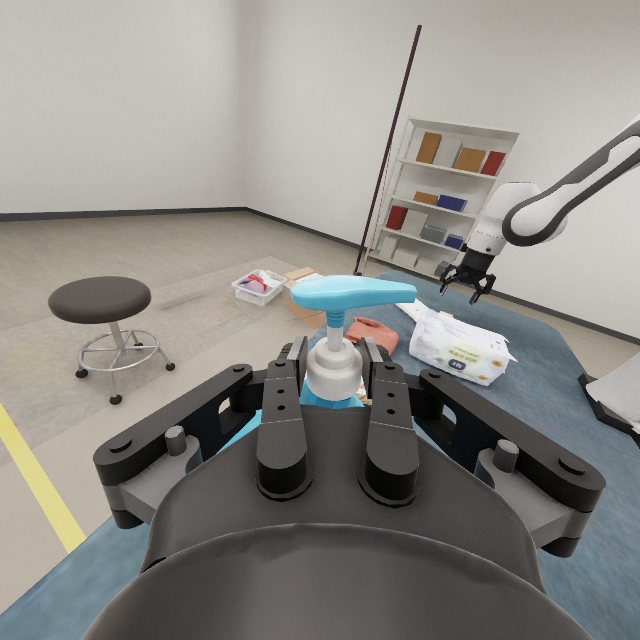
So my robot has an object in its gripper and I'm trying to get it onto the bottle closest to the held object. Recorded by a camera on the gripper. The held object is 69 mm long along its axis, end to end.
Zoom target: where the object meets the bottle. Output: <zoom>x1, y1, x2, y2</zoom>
<zoom>210, 210, 430, 430</zoom>
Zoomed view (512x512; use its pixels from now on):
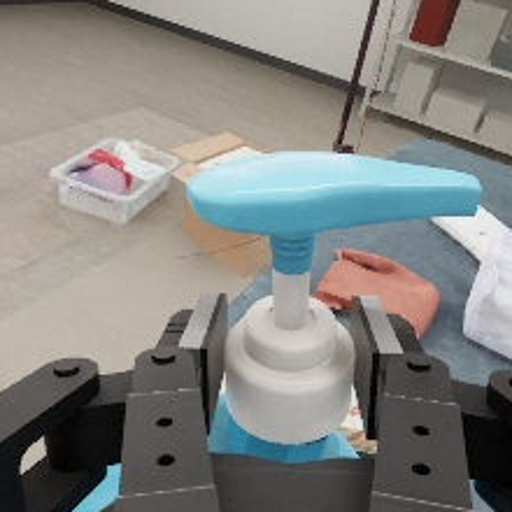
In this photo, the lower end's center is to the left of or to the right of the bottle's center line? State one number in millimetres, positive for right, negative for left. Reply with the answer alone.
-0.4
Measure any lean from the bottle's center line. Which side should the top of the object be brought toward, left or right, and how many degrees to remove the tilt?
Right, 11.5°
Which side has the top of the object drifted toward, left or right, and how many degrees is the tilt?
Left, 11.5°
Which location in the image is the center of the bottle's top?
(285, 405)
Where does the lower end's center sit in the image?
(287, 394)
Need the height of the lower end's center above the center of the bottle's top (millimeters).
4.3 mm
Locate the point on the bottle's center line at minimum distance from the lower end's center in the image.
(289, 394)
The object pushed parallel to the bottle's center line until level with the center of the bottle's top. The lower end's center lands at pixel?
(284, 404)
